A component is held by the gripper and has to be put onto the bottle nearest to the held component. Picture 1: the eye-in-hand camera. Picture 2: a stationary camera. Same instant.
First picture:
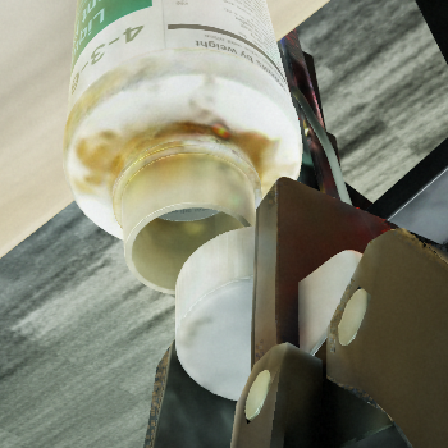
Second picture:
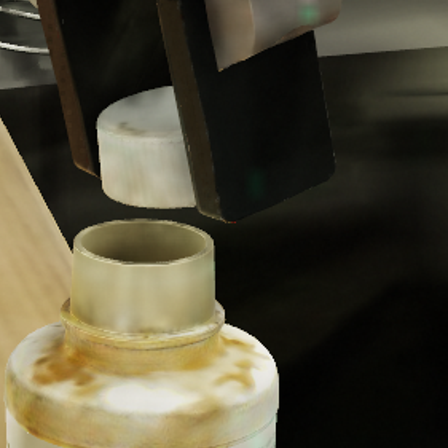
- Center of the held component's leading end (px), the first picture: (263, 291)
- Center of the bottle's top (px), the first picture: (192, 252)
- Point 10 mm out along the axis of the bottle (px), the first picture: (196, 300)
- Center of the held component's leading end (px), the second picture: (190, 178)
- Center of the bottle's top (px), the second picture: (143, 240)
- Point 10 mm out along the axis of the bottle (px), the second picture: (144, 178)
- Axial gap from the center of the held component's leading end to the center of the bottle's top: 7.4 mm
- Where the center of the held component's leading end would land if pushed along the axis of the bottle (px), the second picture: (189, 224)
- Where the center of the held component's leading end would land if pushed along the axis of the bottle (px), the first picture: (257, 256)
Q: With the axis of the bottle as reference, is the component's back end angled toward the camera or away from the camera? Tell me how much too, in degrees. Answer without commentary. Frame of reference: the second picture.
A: 1° toward
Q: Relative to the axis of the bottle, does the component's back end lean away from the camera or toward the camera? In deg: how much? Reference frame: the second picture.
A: 1° toward
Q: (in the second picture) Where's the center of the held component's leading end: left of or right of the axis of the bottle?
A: Right
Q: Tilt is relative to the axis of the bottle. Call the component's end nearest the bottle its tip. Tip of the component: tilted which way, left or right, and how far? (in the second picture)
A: 7° to the right
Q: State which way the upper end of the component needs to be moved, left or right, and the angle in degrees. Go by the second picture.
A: Right, 7 degrees
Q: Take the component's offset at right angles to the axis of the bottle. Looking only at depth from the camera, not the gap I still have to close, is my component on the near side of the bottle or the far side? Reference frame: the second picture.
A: It's on the far side.
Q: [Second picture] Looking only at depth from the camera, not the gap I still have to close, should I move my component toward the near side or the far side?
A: Toward the near side.
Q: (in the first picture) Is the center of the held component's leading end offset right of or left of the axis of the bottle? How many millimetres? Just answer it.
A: 10.2 mm right
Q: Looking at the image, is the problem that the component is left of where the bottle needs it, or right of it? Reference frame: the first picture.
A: It's right of it.
